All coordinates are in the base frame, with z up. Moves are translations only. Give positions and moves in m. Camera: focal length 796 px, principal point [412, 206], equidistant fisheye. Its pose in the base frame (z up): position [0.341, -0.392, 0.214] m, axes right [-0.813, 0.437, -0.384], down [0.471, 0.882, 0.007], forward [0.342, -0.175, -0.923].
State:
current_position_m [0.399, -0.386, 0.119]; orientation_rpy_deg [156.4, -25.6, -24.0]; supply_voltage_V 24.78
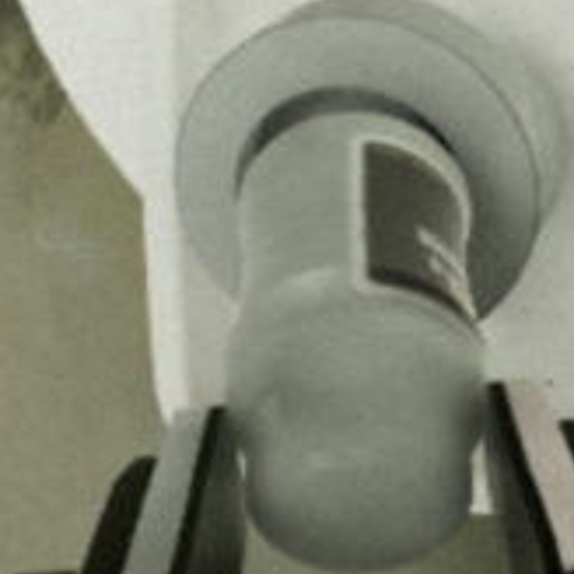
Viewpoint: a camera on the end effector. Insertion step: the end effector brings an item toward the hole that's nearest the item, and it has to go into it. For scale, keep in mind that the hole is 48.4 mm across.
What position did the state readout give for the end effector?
[0.399, -0.386, 0.119]
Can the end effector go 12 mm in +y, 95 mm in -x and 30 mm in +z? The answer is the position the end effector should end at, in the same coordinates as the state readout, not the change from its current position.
[0.304, -0.374, 0.149]
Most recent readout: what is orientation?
[156.4, -25.6, -24.0]
